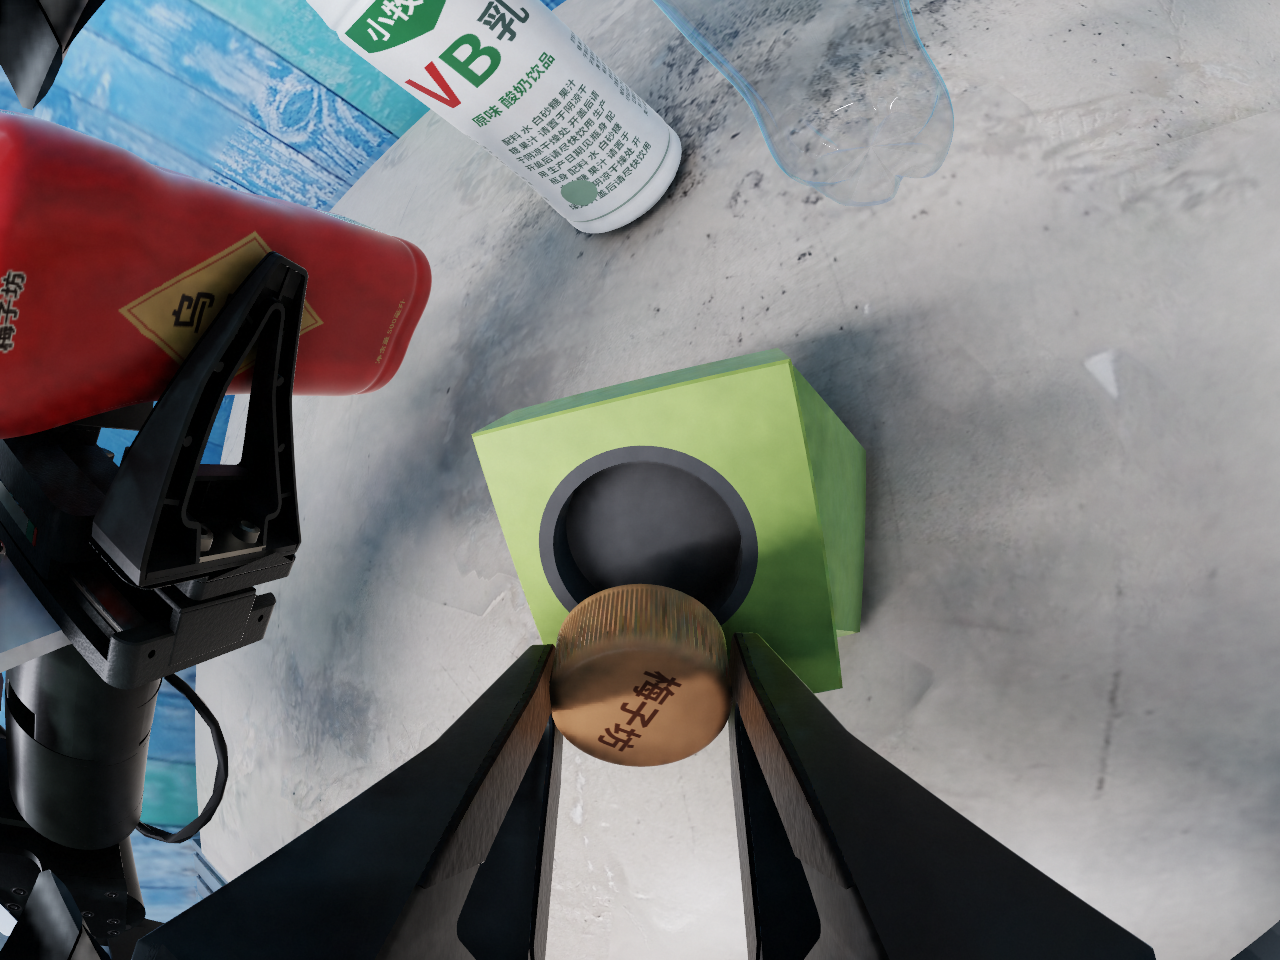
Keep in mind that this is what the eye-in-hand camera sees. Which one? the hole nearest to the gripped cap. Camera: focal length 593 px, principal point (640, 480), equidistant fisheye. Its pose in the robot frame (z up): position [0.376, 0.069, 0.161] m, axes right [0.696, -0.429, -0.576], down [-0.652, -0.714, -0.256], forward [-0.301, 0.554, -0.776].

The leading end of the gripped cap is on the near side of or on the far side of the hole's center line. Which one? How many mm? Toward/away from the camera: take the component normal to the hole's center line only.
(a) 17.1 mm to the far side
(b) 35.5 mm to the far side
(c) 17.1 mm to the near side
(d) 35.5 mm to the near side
a
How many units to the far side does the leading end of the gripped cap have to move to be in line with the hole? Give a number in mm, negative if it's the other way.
-17.1
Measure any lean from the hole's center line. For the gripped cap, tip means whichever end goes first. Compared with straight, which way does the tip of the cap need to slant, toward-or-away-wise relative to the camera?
Away from the camera
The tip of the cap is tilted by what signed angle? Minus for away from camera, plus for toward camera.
+4°
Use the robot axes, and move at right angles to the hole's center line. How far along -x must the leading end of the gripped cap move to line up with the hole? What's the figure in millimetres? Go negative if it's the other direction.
-12.6
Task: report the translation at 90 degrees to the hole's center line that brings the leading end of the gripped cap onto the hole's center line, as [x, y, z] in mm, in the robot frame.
[12.6, 9.0, 8.2]
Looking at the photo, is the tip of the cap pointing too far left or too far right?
It's pointing too far left.
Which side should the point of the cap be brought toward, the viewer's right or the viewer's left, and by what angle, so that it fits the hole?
The viewer's right, 8°
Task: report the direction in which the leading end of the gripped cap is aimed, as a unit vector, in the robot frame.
[-0.01, 0.78, -0.62]
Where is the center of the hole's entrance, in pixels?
(646, 554)
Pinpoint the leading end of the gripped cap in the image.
(641, 653)
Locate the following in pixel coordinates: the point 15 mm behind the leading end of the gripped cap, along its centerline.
(639, 712)
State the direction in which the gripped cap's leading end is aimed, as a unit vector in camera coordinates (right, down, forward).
[0.02, -0.39, 0.92]
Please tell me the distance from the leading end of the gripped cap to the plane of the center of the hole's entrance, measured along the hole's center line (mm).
4.3 mm
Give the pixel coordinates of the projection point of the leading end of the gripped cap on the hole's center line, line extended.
(642, 564)
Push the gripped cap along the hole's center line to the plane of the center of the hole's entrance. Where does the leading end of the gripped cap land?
(644, 640)
